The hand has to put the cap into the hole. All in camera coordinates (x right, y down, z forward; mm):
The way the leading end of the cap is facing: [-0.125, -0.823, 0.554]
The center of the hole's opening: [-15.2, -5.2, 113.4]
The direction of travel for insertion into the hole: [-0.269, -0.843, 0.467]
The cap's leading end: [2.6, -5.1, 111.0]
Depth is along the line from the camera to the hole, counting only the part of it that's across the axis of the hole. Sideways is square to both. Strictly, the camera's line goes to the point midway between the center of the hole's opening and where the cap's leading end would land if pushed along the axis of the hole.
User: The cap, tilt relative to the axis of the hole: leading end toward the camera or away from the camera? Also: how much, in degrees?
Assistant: away, 6°

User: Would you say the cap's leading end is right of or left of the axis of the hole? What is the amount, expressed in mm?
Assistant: right, 17.0 mm

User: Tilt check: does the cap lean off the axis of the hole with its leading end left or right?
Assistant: right

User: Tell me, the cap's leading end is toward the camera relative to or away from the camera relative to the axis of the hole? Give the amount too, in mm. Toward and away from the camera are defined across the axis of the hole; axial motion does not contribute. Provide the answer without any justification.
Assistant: toward, 0.3 mm
